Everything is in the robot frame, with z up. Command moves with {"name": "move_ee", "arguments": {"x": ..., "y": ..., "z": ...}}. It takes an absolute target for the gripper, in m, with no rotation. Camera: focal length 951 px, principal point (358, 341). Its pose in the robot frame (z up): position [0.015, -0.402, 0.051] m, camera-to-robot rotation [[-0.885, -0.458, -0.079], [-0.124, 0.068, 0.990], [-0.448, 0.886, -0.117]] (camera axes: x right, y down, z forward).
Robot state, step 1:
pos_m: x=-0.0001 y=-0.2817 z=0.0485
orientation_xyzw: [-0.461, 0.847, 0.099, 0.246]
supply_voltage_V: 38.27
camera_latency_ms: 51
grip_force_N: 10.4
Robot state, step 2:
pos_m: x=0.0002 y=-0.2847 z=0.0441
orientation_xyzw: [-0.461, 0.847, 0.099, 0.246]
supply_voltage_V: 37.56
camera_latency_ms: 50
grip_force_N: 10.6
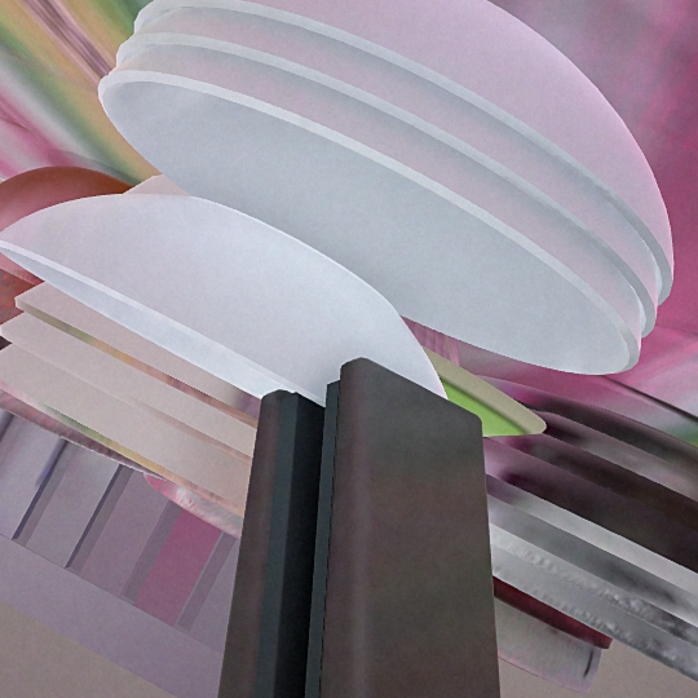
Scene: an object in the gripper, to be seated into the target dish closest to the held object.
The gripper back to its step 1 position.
{"name": "move_ee", "arguments": {"x": -0.0001, "y": -0.2817, "z": 0.0485}}
